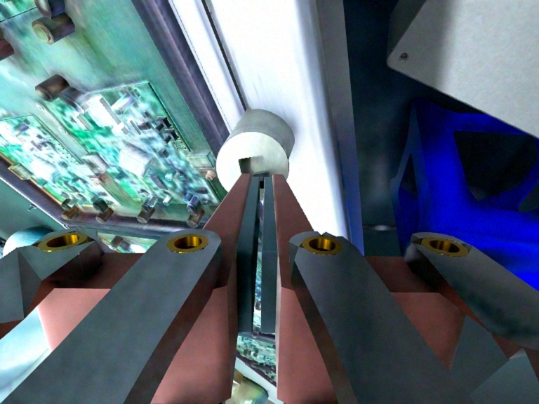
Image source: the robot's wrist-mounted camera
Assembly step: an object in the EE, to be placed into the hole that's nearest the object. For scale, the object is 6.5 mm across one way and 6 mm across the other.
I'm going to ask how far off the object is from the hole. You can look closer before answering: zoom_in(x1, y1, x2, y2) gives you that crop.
zoom_in(200, 120, 300, 220)
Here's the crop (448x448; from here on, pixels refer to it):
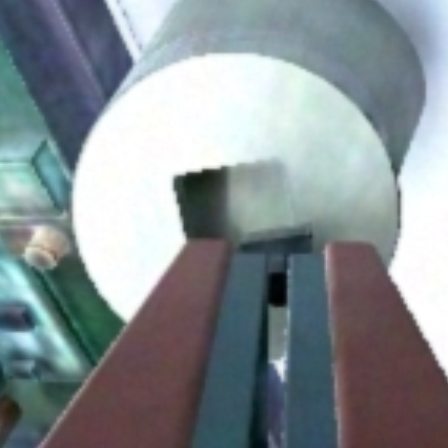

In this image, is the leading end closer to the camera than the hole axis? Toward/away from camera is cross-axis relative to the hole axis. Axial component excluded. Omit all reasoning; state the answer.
no

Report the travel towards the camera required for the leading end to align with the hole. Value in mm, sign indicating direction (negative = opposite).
2.8

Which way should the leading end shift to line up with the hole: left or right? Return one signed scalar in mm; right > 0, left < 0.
-4.4

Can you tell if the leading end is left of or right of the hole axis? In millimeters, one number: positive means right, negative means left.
4.4
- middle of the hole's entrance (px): (236, 216)
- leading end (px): (280, 254)
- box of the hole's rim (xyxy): [170, 156, 300, 275]
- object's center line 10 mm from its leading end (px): (279, 287)
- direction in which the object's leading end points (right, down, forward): [-0.01, -0.36, 0.93]
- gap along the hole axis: 1.1 mm
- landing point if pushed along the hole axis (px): (281, 251)
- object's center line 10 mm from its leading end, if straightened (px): (278, 291)
